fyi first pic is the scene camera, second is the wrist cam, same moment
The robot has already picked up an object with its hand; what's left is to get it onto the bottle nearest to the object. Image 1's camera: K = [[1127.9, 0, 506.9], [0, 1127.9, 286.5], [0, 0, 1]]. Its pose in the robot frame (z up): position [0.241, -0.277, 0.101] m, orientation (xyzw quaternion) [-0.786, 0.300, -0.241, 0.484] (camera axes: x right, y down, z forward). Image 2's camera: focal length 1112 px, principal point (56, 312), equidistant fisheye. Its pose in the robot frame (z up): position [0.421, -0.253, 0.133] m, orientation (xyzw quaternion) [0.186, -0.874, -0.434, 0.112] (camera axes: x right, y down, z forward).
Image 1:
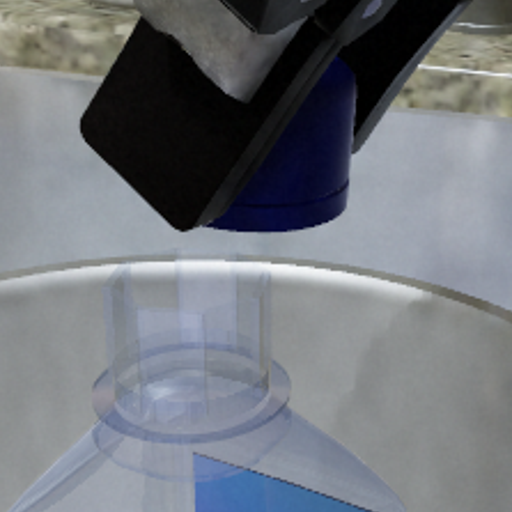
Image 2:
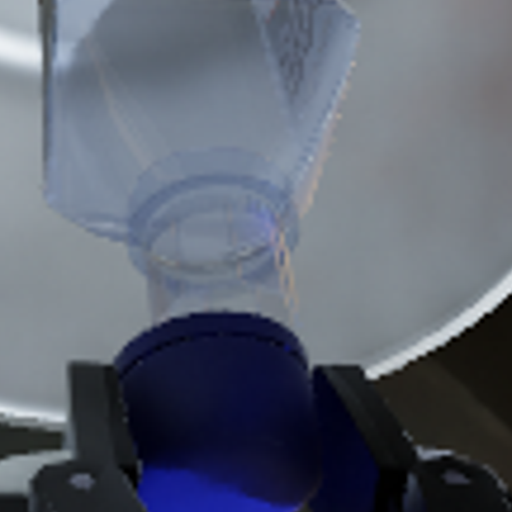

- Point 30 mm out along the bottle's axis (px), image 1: (182, 95)
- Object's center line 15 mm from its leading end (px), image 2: (219, 455)
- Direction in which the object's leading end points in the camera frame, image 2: [-0.02, -0.76, 0.65]
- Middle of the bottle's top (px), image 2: (227, 327)
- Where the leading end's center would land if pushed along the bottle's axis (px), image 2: (198, 303)
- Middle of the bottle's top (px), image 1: (188, 278)
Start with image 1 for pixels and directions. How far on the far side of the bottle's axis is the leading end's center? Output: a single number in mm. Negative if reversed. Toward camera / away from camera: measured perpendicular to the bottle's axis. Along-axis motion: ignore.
0.9
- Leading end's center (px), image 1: (246, 192)
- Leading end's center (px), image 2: (208, 375)
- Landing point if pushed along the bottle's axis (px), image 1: (247, 275)
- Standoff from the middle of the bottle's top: 14.4 mm
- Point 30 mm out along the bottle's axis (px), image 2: (250, 482)
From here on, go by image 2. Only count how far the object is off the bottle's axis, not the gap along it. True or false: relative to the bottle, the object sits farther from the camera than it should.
False
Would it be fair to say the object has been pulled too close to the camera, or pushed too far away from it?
pulled
